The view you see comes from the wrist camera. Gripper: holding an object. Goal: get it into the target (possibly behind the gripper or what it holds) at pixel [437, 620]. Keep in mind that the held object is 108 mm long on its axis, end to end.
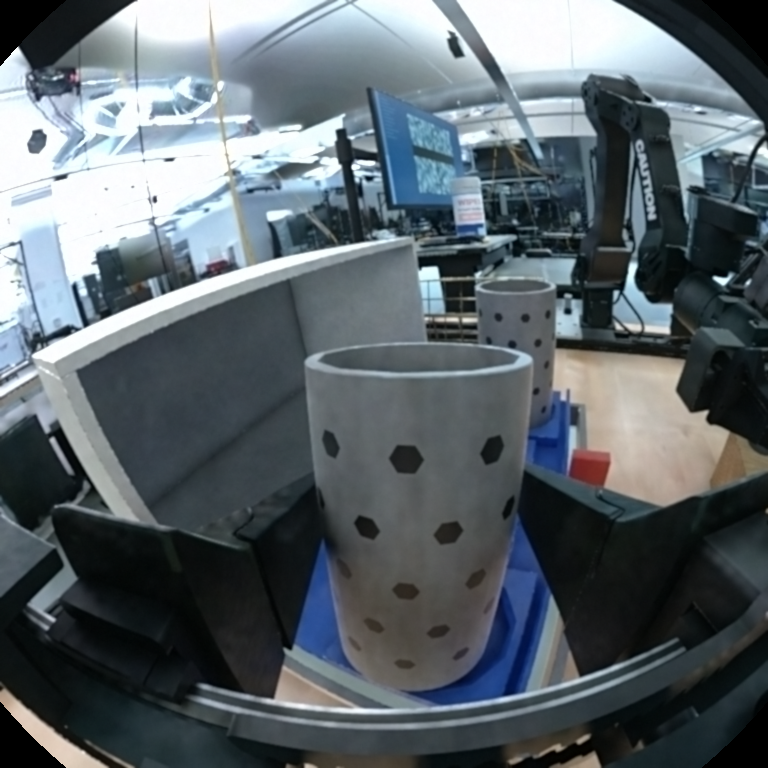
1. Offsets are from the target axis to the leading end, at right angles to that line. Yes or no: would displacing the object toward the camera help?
No

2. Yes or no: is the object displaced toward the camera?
Yes

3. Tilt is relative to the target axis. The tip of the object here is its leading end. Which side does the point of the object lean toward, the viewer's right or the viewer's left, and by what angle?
The viewer's left, 8°

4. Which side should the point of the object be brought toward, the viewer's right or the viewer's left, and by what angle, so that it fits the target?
The viewer's right, 8°

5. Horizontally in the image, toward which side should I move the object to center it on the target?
The right.

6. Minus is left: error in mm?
-10 mm

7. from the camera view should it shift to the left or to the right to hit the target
to the right

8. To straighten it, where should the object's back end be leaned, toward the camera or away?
It should be leaned toward the camera.
